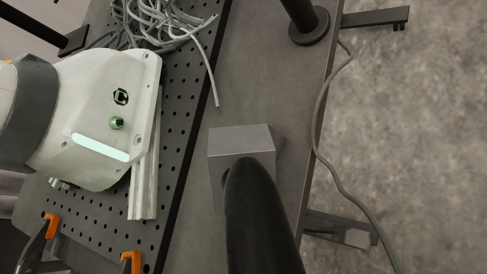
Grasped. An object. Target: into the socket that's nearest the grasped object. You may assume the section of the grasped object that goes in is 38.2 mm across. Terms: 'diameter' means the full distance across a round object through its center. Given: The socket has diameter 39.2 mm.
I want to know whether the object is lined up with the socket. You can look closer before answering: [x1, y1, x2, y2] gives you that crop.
[140, 44, 370, 274]
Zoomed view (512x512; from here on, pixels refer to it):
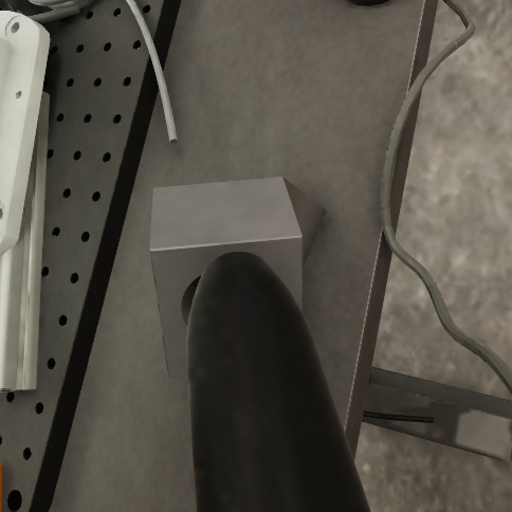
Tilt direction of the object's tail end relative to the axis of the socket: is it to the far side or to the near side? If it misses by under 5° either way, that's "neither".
neither
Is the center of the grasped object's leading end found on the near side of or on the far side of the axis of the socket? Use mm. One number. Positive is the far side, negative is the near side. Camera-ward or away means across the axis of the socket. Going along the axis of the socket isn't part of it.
-25.0
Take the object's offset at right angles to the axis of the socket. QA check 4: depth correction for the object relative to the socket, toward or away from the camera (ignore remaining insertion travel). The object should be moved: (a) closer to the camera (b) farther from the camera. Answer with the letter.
b
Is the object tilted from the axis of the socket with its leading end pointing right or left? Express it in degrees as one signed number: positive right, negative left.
-1.4
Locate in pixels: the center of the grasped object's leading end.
(235, 278)
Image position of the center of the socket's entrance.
(230, 306)
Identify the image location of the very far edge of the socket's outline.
(235, 343)
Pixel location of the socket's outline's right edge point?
(279, 299)
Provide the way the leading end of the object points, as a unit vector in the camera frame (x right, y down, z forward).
[-0.11, -0.52, 0.85]
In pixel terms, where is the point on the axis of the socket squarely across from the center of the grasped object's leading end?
(233, 332)
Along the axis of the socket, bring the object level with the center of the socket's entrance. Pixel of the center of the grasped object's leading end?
(232, 253)
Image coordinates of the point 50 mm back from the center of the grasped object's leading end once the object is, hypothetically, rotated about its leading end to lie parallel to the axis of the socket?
(251, 384)
